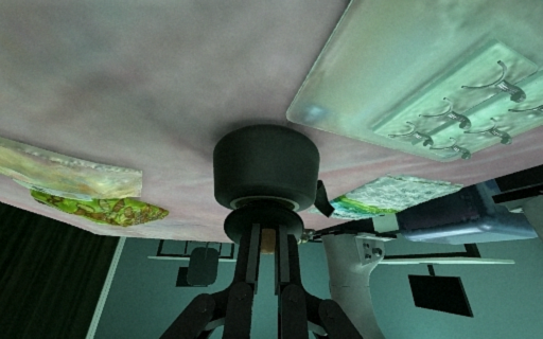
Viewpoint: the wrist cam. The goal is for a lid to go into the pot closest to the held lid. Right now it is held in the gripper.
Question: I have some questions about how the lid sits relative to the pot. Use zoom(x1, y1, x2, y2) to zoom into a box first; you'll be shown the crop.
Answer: zoom(200, 140, 330, 270)
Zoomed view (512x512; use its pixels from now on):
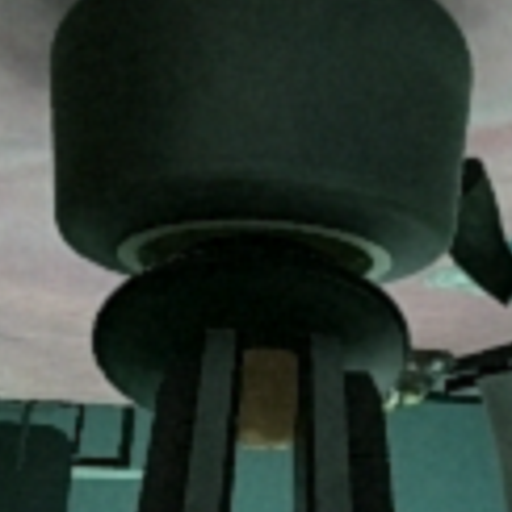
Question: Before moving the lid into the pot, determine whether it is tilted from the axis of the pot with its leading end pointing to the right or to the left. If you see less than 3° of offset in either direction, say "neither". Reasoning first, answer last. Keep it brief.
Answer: Leading end at (253, 300)
20 mm back along its center line: (250, 391)
If it were straight, that would be at (249, 404)
The difference has a component of 0.5 px to the right
At about 5.36 px/mm, that's 0.5 / 5.36 = 0.1 mm
Its back end leans asin(0.1 / 20) = 0° that way
=> neither
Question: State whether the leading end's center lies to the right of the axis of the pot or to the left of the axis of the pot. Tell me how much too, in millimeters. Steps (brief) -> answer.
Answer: Leading end at (253, 300), pot at (254, 263)
Gap along the axis ≈ 9.4 mm
Pushed straight in, it lands at (255, 255)
Its miss has a component of 0.3 px to the right
Scale that way ≈ 4.75 px/mm
Offset = 0.3 / 4.75 = 0.1 mm
=> 0.1 mm right
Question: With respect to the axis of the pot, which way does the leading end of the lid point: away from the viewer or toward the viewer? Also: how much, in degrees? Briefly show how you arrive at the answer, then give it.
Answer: If it were straight, the lid would be seen about 77° from end-on
It's seen about 55° from end-on
Its back end leans 77 - 55 = 22° toward the viewer, so its leading end points away from the viewer
=> 22° away
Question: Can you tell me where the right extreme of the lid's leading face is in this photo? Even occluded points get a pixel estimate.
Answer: (357, 303)
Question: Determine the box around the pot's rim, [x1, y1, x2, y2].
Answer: [135, 226, 372, 291]
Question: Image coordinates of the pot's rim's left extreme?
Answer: (135, 259)
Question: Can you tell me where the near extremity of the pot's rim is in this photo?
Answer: (256, 227)
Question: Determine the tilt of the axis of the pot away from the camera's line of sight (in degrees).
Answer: 75
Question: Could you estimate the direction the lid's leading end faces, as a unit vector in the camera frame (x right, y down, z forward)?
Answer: [0.00, -0.66, 0.75]
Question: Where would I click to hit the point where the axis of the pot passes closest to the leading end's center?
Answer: (252, 307)
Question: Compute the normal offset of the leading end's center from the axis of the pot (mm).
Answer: 6.6
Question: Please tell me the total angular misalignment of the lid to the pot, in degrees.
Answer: 23
